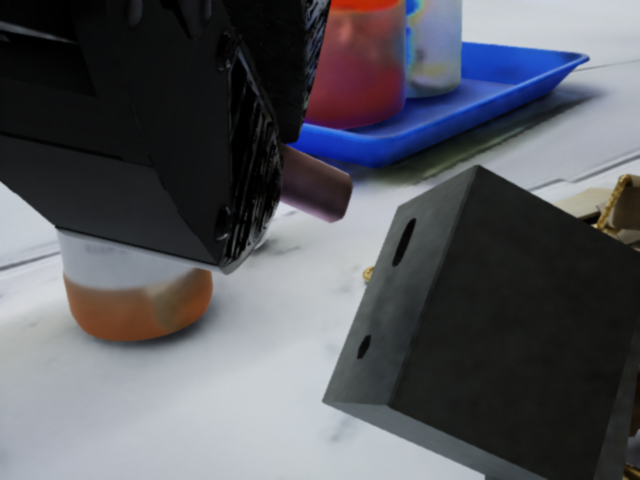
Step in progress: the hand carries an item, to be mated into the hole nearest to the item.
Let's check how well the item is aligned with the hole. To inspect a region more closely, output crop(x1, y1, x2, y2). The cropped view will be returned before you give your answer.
crop(250, 80, 490, 320)
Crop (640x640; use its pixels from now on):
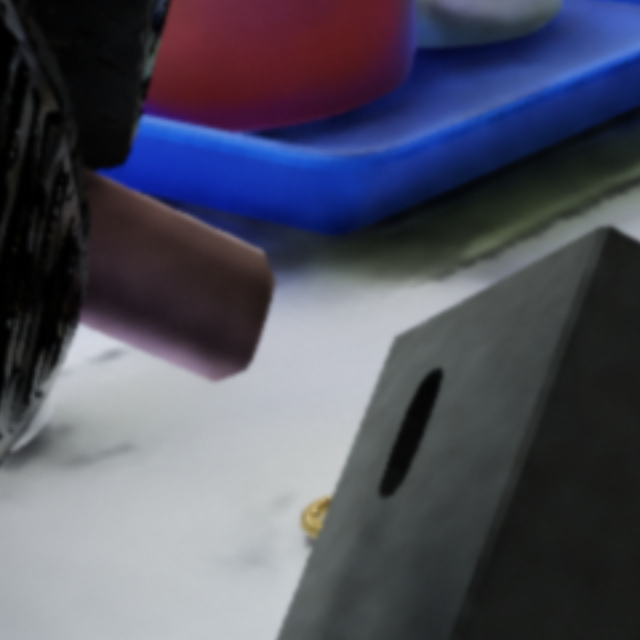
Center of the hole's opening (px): (410, 432)
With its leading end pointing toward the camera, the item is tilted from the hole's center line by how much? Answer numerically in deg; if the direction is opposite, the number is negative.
-8.9
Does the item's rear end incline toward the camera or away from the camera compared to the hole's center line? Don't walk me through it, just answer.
Toward
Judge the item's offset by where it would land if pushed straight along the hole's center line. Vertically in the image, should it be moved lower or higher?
Lower
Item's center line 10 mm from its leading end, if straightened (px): (151, 271)
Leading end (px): (256, 324)
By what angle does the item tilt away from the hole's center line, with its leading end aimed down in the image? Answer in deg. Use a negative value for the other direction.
-2.6
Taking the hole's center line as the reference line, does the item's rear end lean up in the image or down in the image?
Down
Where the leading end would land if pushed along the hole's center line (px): (425, 410)
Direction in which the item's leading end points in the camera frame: [0.86, 0.37, 0.35]
